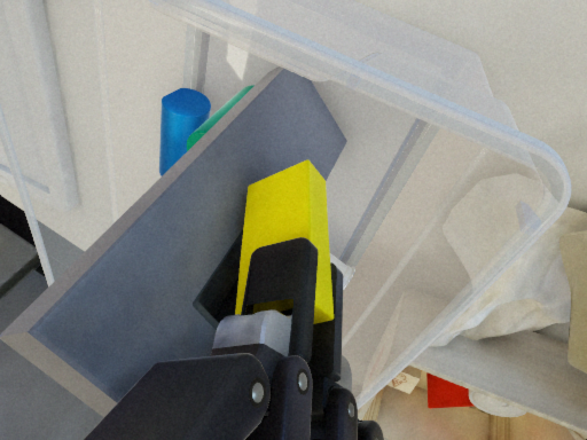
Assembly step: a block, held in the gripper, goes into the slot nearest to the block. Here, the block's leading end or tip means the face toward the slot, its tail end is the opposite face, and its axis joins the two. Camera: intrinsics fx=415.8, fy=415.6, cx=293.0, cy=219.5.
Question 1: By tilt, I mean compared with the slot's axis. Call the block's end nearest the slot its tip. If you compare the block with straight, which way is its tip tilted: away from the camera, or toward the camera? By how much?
Toward the camera, 12 degrees

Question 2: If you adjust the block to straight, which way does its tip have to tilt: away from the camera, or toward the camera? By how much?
Away from the camera, 12 degrees

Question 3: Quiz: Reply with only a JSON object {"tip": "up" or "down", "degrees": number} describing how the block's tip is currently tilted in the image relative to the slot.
{"tip": "down", "degrees": 4}

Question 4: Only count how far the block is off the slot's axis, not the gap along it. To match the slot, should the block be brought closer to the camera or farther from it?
Farther

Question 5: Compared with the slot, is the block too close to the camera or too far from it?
Too close

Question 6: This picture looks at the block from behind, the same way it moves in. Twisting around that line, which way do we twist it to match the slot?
Clockwise.
